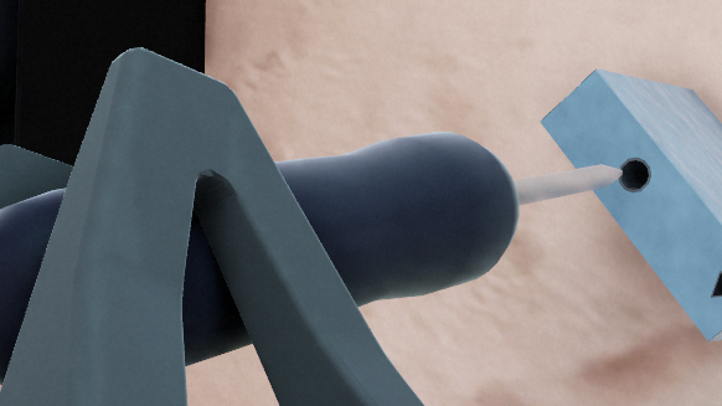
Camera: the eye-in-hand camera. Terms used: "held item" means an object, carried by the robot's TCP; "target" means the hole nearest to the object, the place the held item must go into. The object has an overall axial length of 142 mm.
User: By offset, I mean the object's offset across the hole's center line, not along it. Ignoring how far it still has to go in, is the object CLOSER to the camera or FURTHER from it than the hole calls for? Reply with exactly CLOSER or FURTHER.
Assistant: CLOSER
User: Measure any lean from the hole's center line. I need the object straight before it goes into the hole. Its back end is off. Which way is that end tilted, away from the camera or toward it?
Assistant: Toward the camera.
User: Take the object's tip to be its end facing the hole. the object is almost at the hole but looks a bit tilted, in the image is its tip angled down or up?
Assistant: its tip is angled up.
